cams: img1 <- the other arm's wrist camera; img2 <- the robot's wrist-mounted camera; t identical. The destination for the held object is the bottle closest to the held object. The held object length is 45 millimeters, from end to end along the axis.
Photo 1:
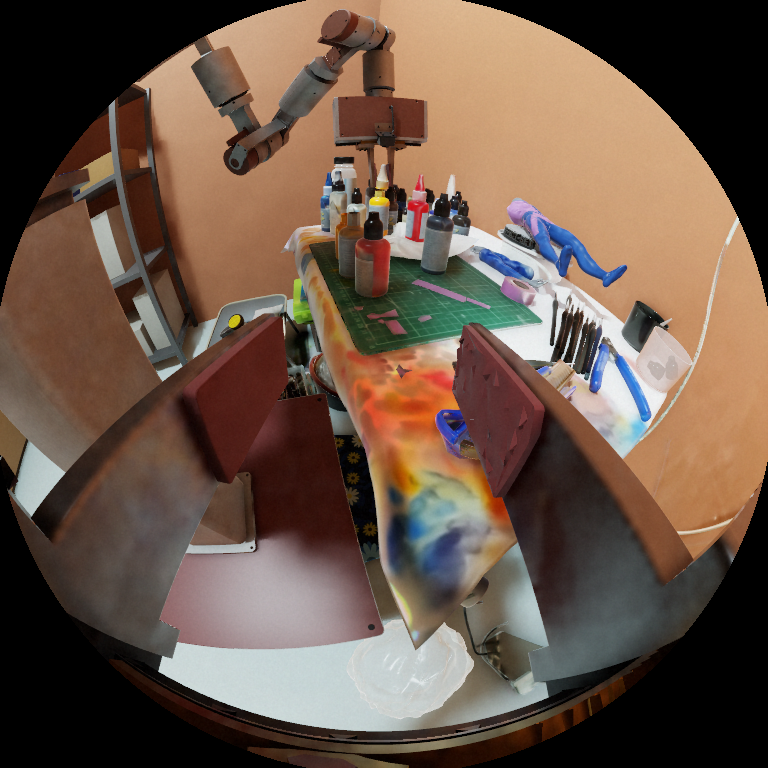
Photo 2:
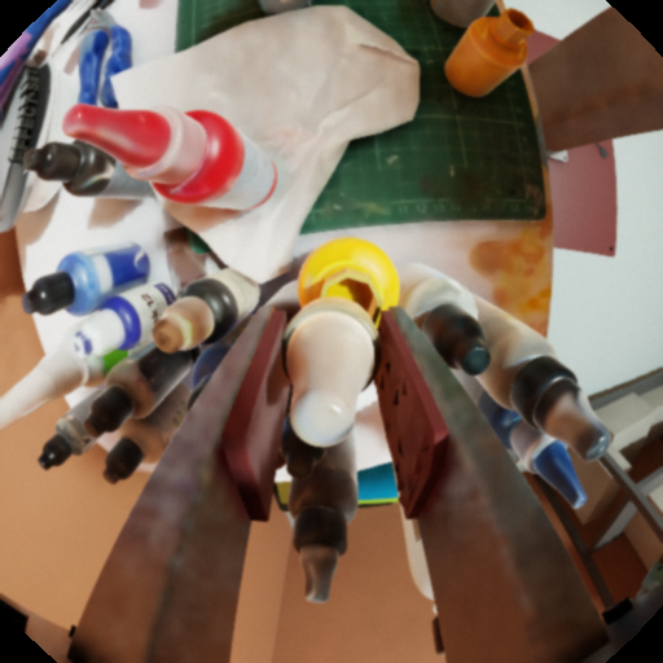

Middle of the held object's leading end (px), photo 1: [381, 187]
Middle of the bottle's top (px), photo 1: [380, 190]
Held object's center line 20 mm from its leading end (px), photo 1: [382, 177]
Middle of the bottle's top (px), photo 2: [349, 304]
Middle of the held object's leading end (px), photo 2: [332, 339]
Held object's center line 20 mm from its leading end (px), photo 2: [329, 360]
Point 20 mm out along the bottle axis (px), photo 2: [351, 329]
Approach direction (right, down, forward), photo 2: [0.04, -0.33, 0.94]
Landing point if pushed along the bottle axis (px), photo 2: [333, 333]
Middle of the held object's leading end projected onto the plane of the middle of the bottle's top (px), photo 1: [381, 190]
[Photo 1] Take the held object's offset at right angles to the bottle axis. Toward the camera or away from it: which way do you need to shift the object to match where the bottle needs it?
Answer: Toward
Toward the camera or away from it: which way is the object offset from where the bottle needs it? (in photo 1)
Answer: Away
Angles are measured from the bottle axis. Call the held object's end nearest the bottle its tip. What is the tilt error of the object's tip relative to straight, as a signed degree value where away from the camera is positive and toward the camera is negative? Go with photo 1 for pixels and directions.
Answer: +9°
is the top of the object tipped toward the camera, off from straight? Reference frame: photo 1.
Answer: yes
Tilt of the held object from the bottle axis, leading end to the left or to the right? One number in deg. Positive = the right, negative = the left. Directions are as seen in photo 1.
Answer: -2
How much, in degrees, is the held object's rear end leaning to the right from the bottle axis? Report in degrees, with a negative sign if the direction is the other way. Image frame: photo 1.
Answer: 2
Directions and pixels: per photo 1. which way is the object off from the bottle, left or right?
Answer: right
